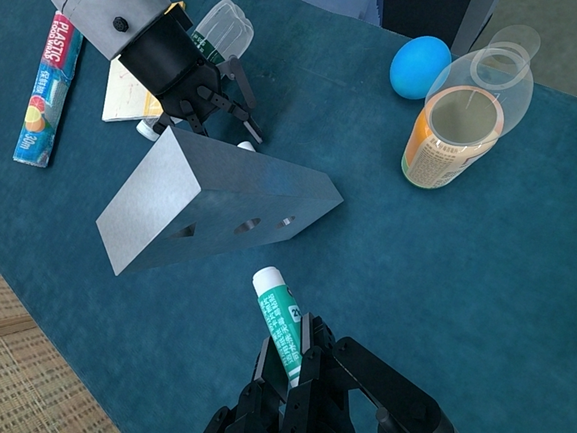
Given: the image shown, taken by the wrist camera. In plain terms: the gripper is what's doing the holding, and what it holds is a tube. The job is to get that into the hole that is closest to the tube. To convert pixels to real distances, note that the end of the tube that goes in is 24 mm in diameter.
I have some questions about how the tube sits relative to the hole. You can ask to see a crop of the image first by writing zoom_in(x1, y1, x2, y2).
zoom_in(130, 180, 360, 410)
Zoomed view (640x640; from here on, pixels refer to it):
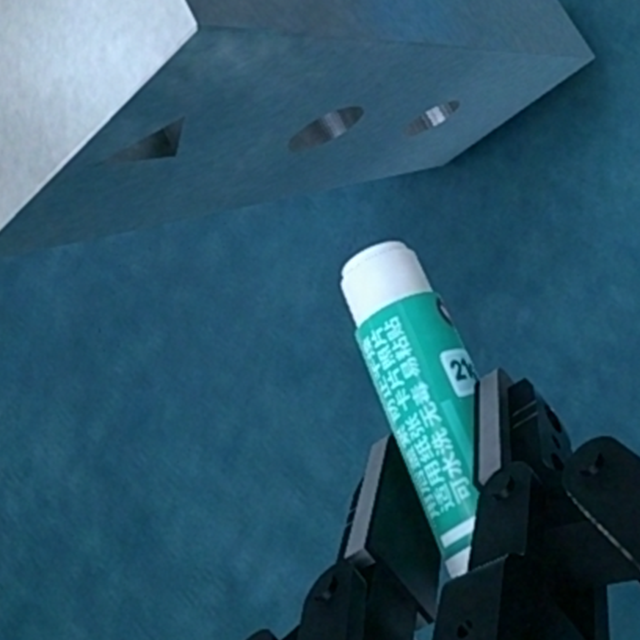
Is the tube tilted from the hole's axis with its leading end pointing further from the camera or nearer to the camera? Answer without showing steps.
Further
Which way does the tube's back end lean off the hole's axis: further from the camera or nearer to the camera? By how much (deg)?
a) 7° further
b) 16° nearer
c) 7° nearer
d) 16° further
b
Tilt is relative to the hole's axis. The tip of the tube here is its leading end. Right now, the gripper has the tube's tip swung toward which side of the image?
Right
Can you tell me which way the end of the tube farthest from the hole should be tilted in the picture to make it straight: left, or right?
Right
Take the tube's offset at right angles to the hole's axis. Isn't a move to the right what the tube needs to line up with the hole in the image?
Yes
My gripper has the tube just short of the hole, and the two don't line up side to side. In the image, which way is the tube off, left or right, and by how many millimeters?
Left, 5 mm
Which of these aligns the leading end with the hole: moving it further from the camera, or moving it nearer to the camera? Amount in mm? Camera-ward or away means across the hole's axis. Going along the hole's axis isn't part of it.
Further, 4 mm
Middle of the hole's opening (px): (326, 129)
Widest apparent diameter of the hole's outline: 86 px
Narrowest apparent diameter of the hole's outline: 25 px
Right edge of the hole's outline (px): (363, 109)
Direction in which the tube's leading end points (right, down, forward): [-0.42, -0.75, 0.52]
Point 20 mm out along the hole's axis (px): (357, 188)
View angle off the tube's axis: 67°
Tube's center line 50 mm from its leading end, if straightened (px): (465, 433)
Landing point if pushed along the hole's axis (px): (308, 134)
